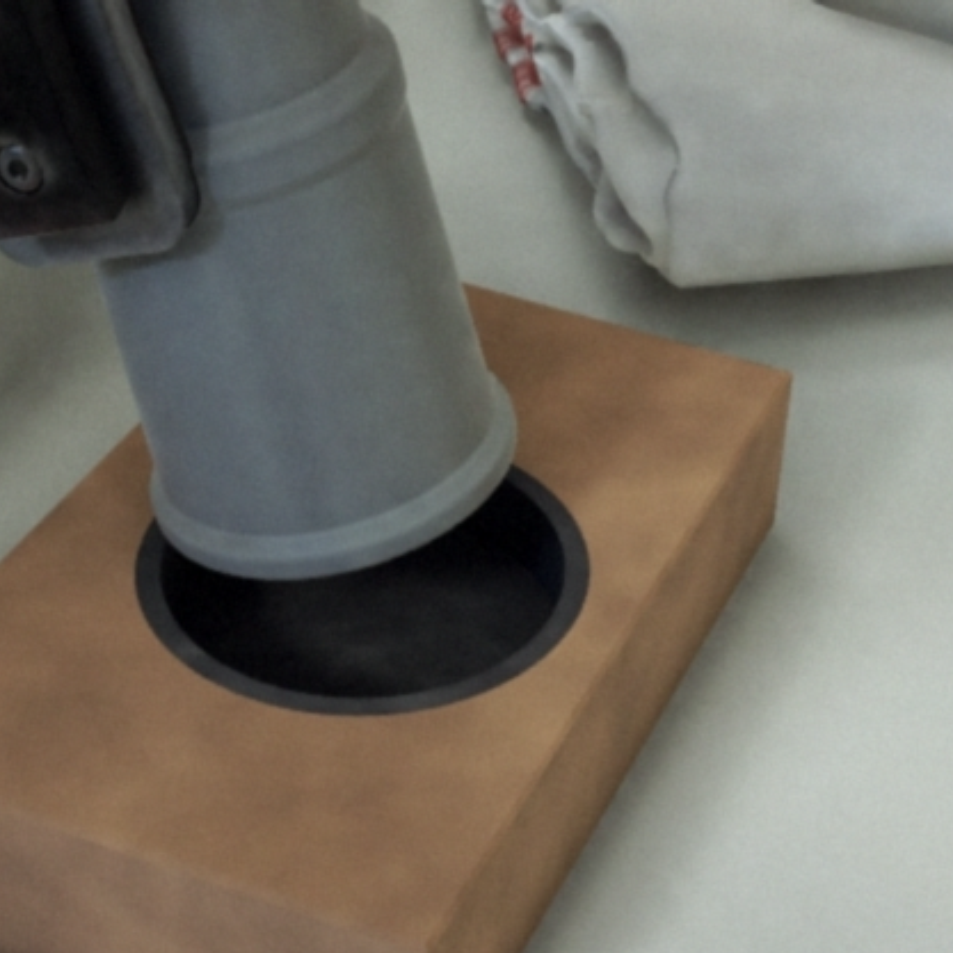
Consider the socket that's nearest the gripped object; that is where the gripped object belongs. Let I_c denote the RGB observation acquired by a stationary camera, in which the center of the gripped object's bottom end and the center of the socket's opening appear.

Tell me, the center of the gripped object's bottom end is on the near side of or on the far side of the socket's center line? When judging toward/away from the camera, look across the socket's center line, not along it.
Far side
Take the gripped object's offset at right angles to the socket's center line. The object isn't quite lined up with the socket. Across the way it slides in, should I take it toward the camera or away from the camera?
toward
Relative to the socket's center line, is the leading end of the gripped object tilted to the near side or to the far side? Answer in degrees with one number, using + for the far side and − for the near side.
-3
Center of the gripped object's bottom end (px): [338, 468]
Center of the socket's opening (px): [365, 562]
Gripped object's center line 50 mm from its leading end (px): [221, 89]
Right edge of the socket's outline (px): [565, 558]
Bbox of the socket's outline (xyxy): [160, 444, 564, 697]
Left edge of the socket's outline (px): [159, 567]
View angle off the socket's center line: 51°
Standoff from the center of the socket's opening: 6.1 mm
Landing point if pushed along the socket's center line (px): [339, 508]
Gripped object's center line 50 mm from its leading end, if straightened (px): [323, 91]
